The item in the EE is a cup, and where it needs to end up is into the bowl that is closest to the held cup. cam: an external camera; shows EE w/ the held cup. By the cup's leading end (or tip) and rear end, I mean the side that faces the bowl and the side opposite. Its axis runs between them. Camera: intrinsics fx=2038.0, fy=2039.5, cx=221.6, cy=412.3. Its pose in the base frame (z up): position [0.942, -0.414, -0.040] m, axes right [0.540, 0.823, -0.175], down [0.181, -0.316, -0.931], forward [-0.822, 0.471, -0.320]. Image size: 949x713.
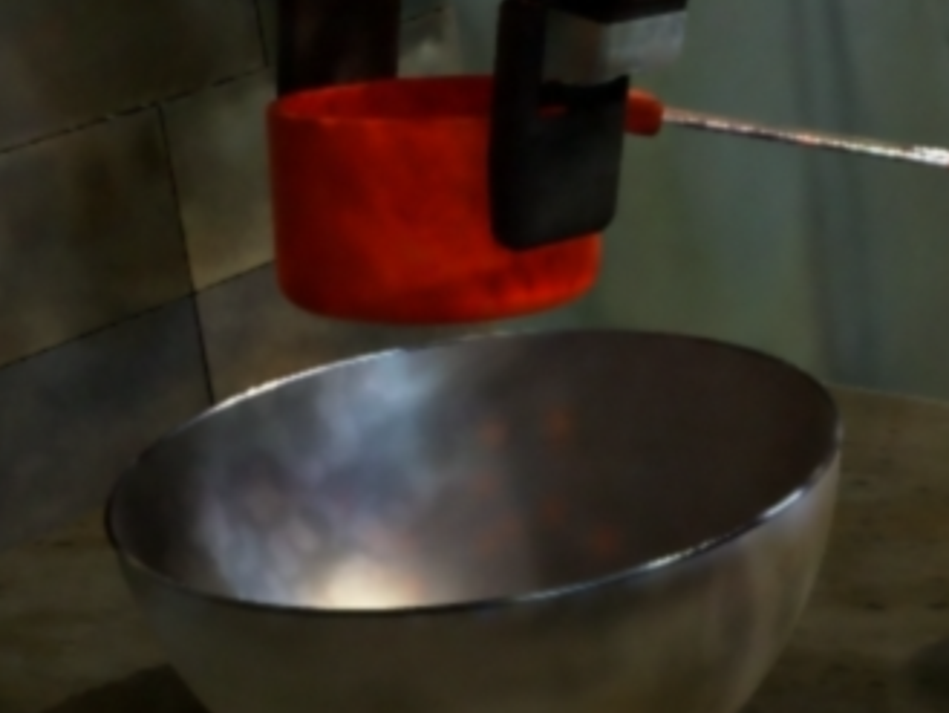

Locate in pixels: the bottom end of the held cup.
x=437, y=293
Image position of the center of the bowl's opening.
x=462, y=448
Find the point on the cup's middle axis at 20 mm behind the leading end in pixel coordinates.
x=433, y=170
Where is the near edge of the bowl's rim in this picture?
x=484, y=599
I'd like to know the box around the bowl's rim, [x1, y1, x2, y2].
[113, 330, 833, 608]
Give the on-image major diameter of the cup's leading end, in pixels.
309 px
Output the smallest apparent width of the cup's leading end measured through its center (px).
68 px
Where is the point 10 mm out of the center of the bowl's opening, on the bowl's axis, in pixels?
x=453, y=392
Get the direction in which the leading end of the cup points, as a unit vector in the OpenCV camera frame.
[0.06, 0.96, 0.27]
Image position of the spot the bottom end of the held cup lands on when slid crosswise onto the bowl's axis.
x=439, y=292
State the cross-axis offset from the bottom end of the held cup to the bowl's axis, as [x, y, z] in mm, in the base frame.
[0.0, 0.3, 0.0]
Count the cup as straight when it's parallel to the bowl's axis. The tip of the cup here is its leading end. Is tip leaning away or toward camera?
toward
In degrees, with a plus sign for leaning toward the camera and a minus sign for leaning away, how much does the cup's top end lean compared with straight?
-3.5°
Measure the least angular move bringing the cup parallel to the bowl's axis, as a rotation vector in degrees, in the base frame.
[7, -1, 0]
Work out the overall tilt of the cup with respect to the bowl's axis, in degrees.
7.2°
